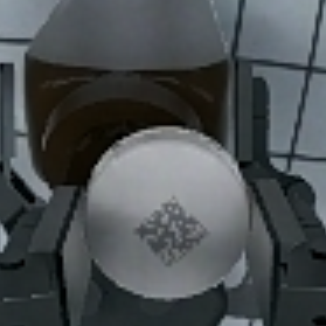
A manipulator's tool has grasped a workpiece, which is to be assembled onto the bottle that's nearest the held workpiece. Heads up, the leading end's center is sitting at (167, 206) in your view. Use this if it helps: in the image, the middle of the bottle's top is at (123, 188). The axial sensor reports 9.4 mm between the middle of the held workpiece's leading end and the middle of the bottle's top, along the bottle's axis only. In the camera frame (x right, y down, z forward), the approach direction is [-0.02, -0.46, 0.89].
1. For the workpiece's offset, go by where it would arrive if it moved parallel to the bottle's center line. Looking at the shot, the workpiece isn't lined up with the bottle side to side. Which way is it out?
Right
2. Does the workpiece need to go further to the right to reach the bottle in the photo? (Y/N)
N
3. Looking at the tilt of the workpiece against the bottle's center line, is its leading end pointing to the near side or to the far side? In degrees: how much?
12.3° to the far side
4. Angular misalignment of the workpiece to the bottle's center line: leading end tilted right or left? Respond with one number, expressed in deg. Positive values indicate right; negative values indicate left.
1.8
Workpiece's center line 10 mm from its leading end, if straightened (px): (168, 228)
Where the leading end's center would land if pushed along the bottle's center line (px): (165, 186)
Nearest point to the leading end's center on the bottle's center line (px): (122, 207)
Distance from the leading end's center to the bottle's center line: 11 mm
